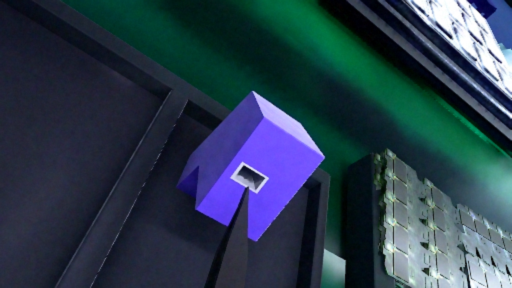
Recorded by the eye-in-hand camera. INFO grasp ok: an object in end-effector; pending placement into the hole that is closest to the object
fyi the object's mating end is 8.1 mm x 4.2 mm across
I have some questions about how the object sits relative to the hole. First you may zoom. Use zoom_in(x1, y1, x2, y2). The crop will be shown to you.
zoom_in(170, 110, 310, 250)
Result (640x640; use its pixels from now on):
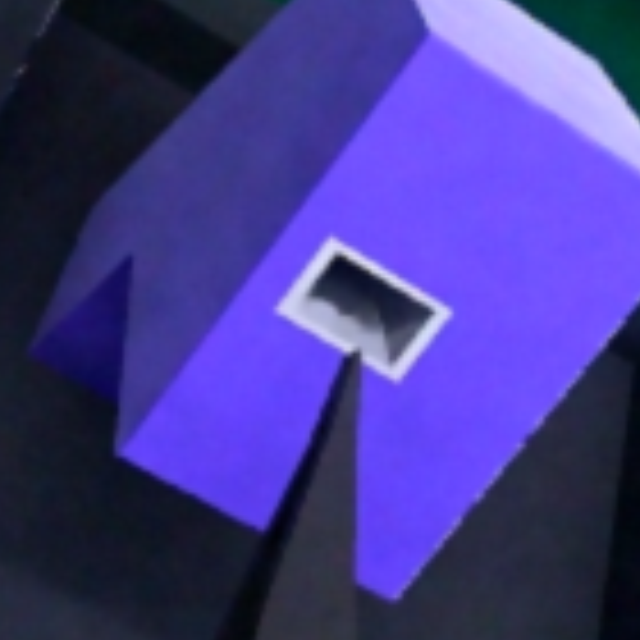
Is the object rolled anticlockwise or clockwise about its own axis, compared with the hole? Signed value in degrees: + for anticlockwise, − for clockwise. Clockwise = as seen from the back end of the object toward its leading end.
-13
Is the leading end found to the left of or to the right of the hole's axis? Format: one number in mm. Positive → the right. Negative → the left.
-1.7
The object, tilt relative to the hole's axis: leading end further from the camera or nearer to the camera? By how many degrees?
Nearer, 2 degrees
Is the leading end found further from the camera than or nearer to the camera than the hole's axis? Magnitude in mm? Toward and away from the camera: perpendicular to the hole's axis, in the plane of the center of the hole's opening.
Nearer, 4.0 mm
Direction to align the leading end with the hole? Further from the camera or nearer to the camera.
Further
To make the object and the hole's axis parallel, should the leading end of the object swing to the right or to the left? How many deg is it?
Left, 13 degrees
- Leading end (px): [352, 355]
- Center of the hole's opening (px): [364, 310]
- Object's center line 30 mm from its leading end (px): [291, 614]
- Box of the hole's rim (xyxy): [292, 251, 436, 368]
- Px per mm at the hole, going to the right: 11.3
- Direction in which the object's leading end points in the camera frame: [0.10, -0.42, 0.90]
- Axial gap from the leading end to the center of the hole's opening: 14.9 mm
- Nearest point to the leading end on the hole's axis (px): [381, 395]
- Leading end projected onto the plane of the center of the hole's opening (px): [338, 274]
